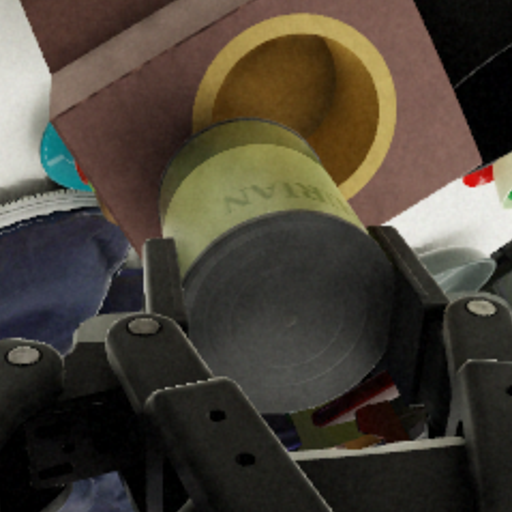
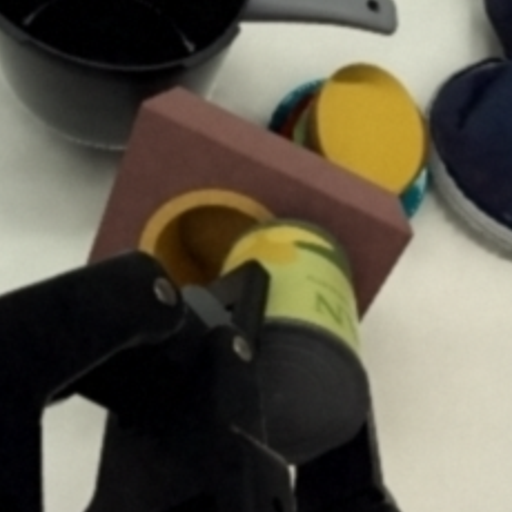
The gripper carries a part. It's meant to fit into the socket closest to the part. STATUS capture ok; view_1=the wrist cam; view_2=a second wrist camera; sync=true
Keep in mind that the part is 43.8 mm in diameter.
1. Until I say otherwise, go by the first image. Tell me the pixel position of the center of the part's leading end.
[242, 199]

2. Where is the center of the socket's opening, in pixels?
[297, 120]

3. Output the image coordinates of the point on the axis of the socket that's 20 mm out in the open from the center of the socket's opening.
[320, 145]

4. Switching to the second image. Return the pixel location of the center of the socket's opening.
[217, 267]

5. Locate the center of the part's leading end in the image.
[286, 279]

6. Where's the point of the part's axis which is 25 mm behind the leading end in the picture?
[283, 319]

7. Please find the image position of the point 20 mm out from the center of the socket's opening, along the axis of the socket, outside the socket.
[206, 293]

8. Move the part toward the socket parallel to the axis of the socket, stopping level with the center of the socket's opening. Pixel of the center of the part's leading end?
[287, 273]

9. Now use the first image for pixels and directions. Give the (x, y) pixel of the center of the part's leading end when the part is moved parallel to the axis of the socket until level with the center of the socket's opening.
[238, 191]

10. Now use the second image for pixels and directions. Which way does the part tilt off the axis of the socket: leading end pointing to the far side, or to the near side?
Near side

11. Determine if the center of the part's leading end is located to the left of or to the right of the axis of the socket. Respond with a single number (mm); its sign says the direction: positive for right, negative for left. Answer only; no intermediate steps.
23.4

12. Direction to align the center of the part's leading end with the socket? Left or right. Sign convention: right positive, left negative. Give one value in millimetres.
-23.4

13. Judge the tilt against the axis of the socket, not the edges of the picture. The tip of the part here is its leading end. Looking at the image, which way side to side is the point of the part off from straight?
Left

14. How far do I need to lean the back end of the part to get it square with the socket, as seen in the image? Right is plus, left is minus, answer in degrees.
-2.6°

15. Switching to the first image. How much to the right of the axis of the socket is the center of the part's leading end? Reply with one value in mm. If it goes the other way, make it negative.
-14.5

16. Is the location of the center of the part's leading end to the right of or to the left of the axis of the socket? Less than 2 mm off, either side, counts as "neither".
Left
